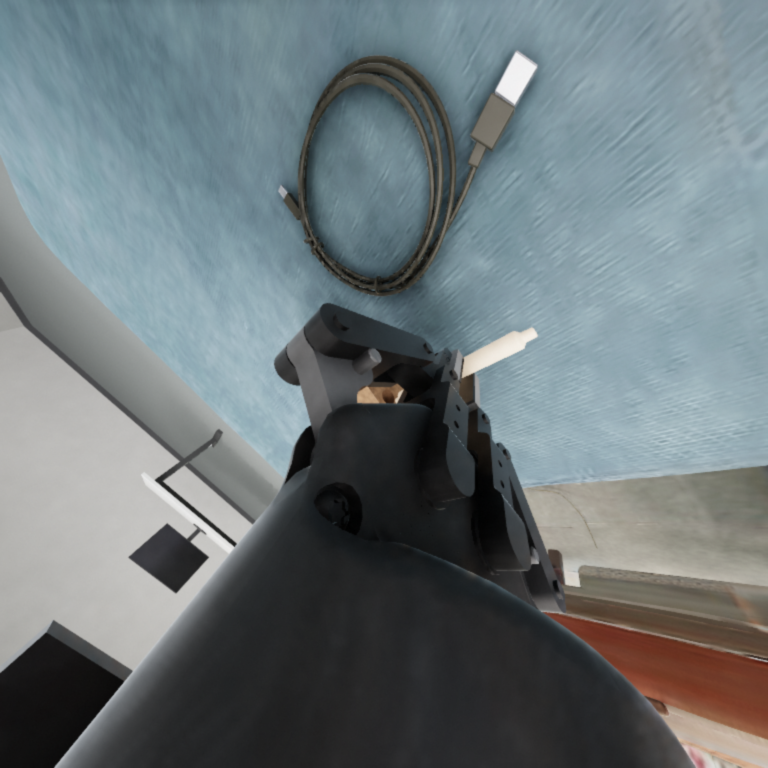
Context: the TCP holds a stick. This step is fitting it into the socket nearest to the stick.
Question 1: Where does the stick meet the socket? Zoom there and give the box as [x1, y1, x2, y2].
[360, 360, 460, 460]
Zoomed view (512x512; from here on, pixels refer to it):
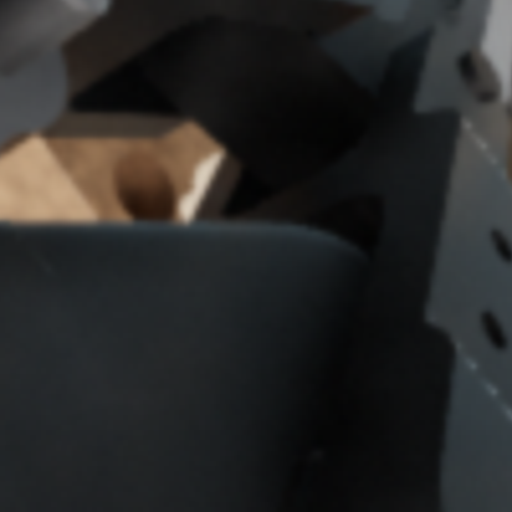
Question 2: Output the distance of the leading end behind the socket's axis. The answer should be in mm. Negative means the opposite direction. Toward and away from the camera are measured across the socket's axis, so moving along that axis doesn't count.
3
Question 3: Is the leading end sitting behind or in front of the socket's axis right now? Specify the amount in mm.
behind, 3 mm
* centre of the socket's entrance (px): (145, 190)
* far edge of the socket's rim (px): (169, 178)
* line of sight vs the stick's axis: 53°
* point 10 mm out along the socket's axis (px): (190, 165)
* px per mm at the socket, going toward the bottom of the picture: 6.6
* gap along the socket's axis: 3 mm
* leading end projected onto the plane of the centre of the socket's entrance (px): (174, 218)
